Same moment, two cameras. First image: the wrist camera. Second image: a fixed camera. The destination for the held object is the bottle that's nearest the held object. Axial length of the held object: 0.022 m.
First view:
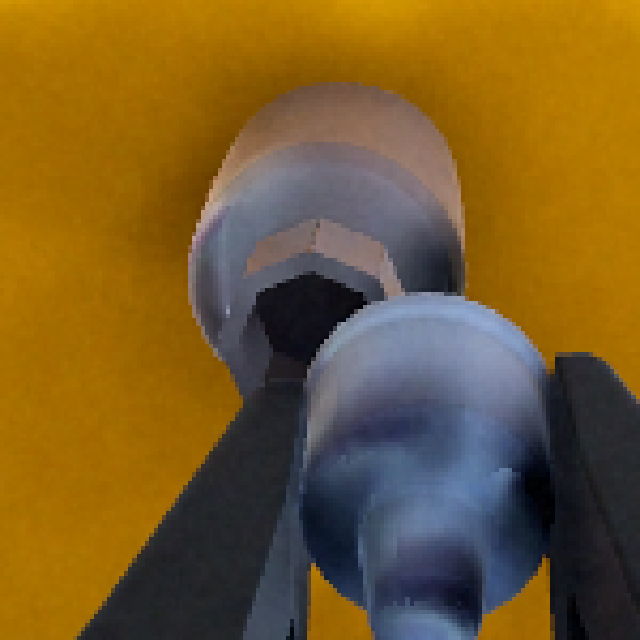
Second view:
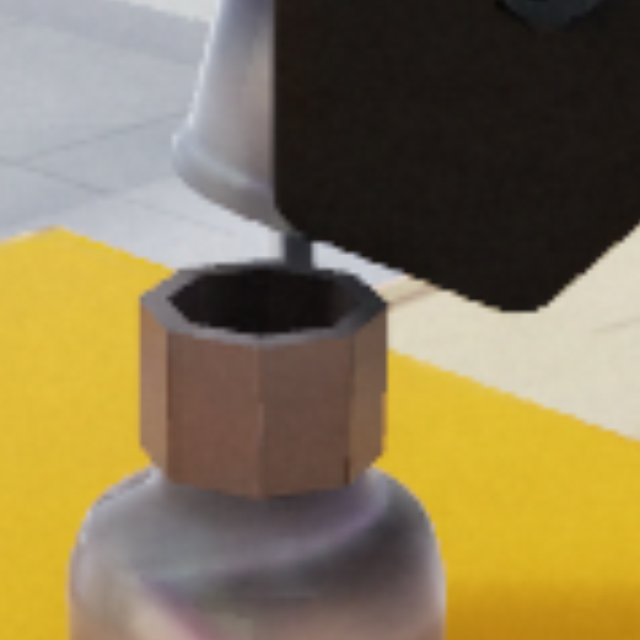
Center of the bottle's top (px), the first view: (311,341)
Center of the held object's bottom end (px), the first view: (431,402)
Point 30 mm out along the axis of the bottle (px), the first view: (264,545)
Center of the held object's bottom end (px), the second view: (325,194)
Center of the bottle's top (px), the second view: (262,300)
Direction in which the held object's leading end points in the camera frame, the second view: [-0.22, 0.88, 0.42]
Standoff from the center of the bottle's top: 3.1 mm
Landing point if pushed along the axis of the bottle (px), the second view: (323,248)
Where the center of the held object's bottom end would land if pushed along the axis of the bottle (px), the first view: (431,385)

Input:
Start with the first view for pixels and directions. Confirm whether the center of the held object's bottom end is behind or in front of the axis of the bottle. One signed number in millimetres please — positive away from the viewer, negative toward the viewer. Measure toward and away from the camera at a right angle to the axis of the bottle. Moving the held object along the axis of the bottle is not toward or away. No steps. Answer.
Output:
2.0

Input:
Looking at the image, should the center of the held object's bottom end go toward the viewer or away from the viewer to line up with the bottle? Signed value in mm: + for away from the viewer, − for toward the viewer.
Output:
-2.0

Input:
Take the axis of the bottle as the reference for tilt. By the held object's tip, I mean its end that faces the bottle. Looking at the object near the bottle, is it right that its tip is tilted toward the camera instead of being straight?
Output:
Yes

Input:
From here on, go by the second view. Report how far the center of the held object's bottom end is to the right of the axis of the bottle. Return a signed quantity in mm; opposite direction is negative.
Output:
3.2

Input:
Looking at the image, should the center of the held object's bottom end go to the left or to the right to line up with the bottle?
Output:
Left
